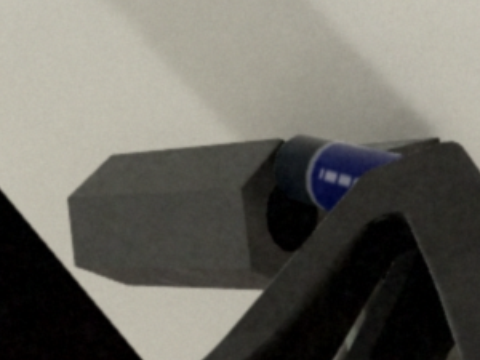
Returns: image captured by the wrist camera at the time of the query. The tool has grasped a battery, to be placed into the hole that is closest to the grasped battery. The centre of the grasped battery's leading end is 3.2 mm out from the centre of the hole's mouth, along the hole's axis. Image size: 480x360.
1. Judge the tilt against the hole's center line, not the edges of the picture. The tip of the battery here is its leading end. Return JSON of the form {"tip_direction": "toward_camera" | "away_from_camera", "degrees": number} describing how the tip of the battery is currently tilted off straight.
{"tip_direction": "away_from_camera", "degrees": 13.9}
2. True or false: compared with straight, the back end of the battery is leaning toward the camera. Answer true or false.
true
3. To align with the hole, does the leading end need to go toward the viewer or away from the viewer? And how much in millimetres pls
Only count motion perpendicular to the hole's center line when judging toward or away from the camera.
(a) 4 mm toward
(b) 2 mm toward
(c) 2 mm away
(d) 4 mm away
c
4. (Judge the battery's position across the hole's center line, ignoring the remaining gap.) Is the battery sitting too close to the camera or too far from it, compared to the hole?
Too close
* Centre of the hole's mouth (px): (292, 214)
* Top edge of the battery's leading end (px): (300, 131)
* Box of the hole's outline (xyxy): [266, 176, 317, 252]
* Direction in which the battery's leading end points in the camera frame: [-0.59, 0.02, 0.81]
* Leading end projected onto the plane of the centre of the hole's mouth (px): (283, 166)
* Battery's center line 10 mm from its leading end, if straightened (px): (345, 161)
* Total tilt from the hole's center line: 17.6 degrees
